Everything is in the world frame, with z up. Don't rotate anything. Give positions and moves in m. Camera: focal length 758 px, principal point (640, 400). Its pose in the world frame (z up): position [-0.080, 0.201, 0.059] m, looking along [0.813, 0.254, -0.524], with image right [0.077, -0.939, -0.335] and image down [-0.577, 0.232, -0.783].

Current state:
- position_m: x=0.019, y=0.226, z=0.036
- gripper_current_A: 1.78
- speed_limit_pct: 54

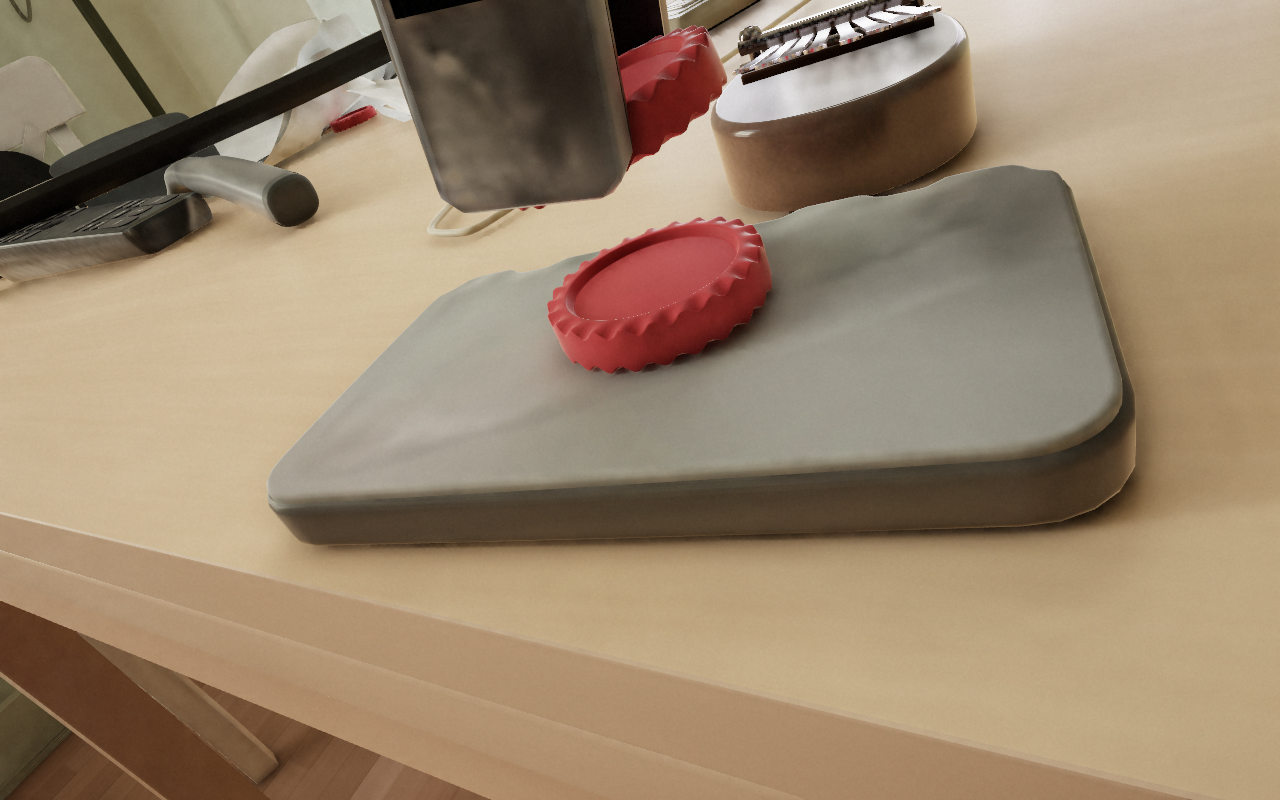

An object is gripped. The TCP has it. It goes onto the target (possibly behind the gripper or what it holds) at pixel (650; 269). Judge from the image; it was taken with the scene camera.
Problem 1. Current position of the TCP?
x=0.019, y=0.226, z=0.036
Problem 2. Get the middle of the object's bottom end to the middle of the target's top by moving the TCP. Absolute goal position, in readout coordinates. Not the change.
x=0.018, y=0.227, z=0.018
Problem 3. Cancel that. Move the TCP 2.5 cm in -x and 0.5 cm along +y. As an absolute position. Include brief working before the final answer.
Now at x=0.019, y=0.226, z=0.036
Move by x=-0.025, y=0.005, z=0.000
x: 0.019 - 0.025 = -0.006
y: 0.226 + 0.005 = 0.231
z: 0.036 + 0.000 = 0.036
Final answer: x=-0.006, y=0.231, z=0.036
